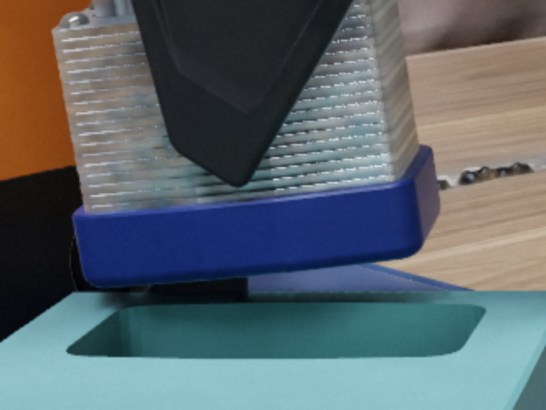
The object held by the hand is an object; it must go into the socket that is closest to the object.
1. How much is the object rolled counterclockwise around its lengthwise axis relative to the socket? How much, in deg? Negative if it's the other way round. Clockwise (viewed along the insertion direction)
2
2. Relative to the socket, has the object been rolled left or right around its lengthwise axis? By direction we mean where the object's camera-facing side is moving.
right
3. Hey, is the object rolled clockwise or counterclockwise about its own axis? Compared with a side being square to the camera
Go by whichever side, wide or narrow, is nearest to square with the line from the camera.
clockwise
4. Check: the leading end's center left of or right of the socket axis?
left
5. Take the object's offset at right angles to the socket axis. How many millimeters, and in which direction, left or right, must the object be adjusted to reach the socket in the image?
1.1 mm, right
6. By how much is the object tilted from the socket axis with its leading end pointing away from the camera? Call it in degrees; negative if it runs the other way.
3
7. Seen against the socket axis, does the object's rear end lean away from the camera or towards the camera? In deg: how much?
3° towards
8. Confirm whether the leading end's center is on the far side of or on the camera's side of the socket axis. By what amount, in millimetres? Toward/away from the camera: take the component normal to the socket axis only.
25.1 mm to the far side
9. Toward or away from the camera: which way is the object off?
Away from the camera
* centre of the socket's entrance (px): (279, 329)
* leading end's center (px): (266, 253)
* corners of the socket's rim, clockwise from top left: (52, 358), (126, 303), (492, 301), (455, 359)
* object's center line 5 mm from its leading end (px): (261, 221)
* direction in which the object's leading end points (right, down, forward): [0.14, 0.96, 0.22]
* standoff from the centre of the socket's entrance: 5.4 mm
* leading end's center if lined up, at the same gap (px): (277, 291)
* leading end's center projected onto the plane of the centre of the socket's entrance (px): (269, 289)
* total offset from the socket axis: 25.1 mm
